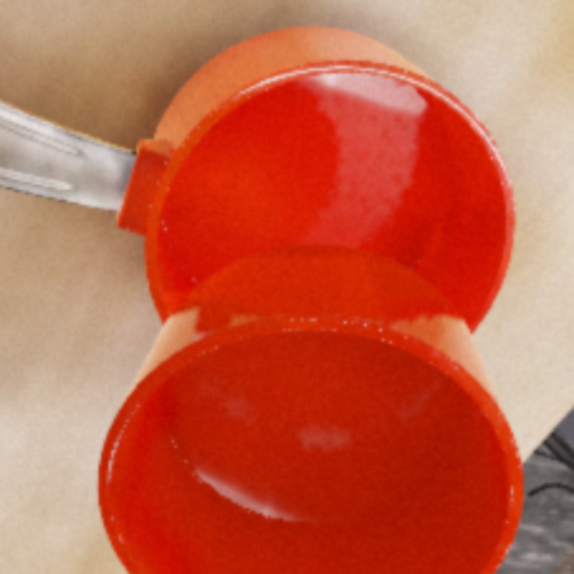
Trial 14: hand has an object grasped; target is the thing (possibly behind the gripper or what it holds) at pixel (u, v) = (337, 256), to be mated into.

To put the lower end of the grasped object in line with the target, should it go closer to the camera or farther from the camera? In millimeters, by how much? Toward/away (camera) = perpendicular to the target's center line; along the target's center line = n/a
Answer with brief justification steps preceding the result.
Leading end at x=316, y=397, target at x=337, y=256
Gap along the axis ≈ 23.5 mm
Pushed straight in, it lands at x=295, y=331
Its miss has a component of 54.9 px farther from the camera
Scale that way ≈ 4.39 px/mm
Offset = 54.9 / 4.39 = 12.5 mm
So: 12.5 mm closer
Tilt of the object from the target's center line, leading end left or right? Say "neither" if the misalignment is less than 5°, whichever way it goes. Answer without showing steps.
Right
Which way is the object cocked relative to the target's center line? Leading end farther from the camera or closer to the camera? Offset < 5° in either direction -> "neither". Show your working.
Leading end at x=316, y=397
30 mm back along its center line: x=313, y=499
If it were straight, that would be at x=352, y=510
The difference has a component of 21.1 px closer to the camera
At about 4.85 px/mm, that's 21.1 / 4.85 = 4.4 mm
Its back end leans asin(4.4 / 30) = 8° that way, so its leading end points farther from the camera
So: Farther
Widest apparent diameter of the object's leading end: 330 px
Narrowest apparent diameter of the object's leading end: 284 px
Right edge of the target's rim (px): x=503, y=191
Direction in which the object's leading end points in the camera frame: [-0.01, -0.49, 0.87]
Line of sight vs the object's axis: 30°
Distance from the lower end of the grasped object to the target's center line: 18.2 mm
